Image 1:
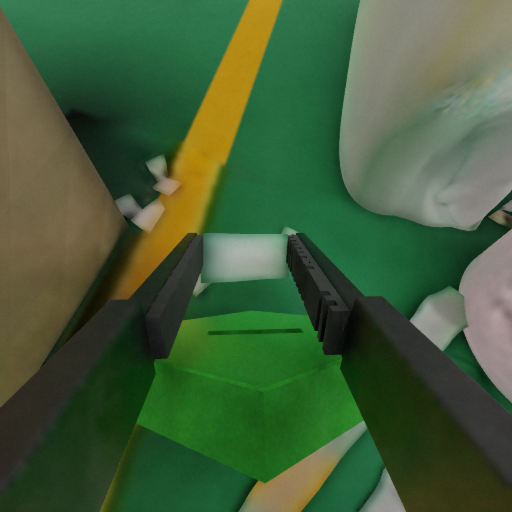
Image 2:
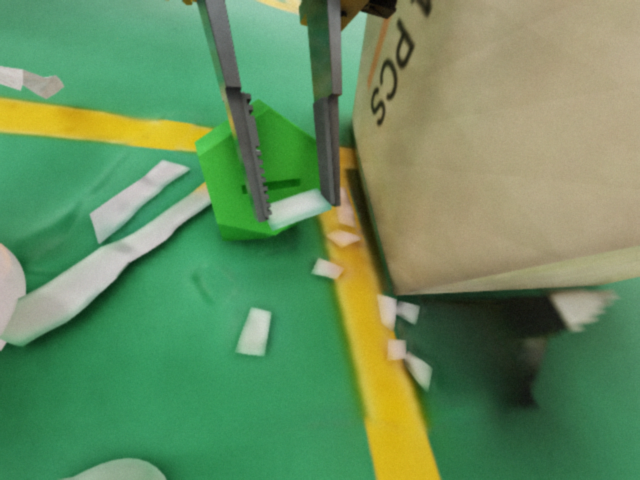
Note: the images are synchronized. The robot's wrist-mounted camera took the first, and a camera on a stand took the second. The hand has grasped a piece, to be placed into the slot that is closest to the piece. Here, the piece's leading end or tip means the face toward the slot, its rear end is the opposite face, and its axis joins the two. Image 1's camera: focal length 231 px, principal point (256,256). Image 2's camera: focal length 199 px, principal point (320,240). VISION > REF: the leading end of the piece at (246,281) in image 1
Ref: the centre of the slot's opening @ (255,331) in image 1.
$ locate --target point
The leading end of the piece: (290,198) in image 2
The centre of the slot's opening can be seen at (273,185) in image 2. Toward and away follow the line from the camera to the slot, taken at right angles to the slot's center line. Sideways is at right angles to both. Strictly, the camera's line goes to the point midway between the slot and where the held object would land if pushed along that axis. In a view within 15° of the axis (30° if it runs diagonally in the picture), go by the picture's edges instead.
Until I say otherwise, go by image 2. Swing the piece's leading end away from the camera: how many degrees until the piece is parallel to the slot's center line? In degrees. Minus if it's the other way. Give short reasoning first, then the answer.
Leading end at (290,198)
20 mm back along its center line: (303,216)
If it were straight, that would be at (303,216)
The difference has a component of 0.6 px farther from the camera
At about 1.3 px/mm, that's 0.6 / 1.3 = 0.5 mm
Its rear end leans asin(0.5 / 20) = 1° that way, so its leading end points closer to the camera
=> 1

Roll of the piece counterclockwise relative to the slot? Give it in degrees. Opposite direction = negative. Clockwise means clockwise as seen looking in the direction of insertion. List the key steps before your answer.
Across its leading end, its midline runs from (260,207) to (317,189)
Matched to the slot, that would run from (259,203) to (316,193)
So it's rolled about 9° counterclockwise
=> 9

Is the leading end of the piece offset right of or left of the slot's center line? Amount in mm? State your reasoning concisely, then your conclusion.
Leading end at (290,198), slot at (273,185)
Gap along the axis ≈ 21.9 mm
Pushed straight in, it lands at (278,182)
Its miss has a component of 6.1 px right
Scale that way ≈ 1.45 px/mm
Offset = 6.1 / 1.45 = 4.2 mm
=> 4.2 mm right

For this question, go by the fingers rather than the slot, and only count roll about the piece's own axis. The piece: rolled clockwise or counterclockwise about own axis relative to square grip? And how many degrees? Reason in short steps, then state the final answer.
Across its leading end, its midline runs from (260,207) to (317,189)
Square in the fingers, that would run from (259,203) to (316,193)
So it's rolled about 9° counterclockwise
=> 9 deg counterclockwise
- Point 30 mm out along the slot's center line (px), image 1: (254,262)
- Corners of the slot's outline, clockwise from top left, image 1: (208,330), (300,328), (304,332), (206,335)
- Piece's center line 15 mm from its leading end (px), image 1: (245,246)
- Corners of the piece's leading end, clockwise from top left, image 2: (260,205), (317,187), (317,191), (261,209)
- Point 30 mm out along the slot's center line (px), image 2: (289,208)
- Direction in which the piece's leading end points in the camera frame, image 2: [-0.47, -0.65, 0.60]
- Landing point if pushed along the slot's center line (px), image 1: (246,333)
